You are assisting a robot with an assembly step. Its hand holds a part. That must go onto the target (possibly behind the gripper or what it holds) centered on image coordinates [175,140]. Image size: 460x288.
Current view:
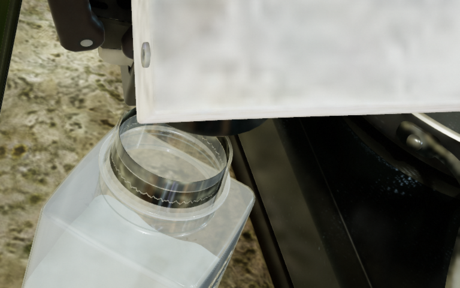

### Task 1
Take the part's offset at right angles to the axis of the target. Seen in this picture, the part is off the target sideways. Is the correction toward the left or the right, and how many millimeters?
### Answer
Toward the left, 5 mm

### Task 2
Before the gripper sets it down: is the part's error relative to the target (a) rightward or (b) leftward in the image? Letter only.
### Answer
a

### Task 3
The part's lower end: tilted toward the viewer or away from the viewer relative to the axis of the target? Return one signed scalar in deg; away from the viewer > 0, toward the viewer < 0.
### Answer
2

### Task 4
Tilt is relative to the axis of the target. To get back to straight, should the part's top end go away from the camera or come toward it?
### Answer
Away

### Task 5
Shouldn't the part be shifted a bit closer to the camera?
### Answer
No

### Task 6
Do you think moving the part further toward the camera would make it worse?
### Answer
Yes

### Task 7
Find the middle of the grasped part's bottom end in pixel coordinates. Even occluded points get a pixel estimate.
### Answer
[206, 88]

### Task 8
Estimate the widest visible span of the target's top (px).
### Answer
121

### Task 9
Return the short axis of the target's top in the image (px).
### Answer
79

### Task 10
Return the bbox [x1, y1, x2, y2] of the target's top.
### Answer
[115, 99, 233, 184]

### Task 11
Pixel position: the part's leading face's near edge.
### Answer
[190, 134]

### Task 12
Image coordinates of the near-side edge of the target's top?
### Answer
[160, 179]

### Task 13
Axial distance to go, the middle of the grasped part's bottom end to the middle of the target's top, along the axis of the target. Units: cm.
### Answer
3.5 cm

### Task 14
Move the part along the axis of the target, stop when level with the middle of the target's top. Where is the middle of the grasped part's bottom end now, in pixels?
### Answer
[182, 153]
